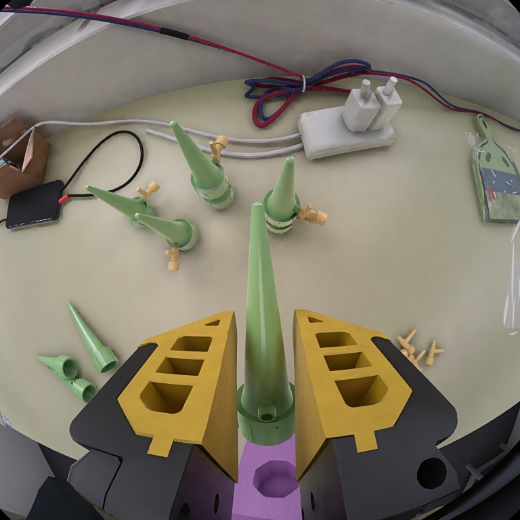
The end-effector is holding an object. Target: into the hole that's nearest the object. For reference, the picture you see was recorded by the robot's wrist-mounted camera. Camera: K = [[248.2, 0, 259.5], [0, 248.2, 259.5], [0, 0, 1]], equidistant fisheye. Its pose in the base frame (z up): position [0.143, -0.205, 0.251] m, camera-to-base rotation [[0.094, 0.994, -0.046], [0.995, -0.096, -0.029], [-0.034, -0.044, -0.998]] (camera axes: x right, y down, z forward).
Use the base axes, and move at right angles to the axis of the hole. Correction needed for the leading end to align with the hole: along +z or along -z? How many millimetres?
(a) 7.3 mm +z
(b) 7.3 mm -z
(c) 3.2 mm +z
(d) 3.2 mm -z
b
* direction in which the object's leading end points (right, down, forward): [0.04, 0.95, 0.30]
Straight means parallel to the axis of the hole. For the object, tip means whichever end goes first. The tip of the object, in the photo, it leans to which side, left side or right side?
left
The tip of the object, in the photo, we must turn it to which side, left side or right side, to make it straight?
right
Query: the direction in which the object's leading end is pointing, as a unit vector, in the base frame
[0.94, -0.06, -0.34]
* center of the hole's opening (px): (276, 478)
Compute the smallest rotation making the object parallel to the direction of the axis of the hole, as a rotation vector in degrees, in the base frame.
[1, -3, 3]
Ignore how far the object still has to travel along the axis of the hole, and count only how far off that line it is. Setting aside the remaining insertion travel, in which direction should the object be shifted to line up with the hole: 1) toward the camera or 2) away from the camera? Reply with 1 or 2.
2
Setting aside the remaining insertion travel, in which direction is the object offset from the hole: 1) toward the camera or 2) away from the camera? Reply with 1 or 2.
1
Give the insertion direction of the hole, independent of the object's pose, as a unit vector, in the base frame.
[0.95, 0.00, -0.30]
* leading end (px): (268, 422)
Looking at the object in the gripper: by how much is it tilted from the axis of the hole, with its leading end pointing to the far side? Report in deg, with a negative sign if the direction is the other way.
3
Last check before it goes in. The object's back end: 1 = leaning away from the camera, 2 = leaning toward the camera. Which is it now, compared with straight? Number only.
2
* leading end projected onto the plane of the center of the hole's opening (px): (277, 486)
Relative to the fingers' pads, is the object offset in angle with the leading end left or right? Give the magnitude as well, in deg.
1 degree right
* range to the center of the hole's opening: 21.4 cm
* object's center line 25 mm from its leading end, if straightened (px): (263, 389)
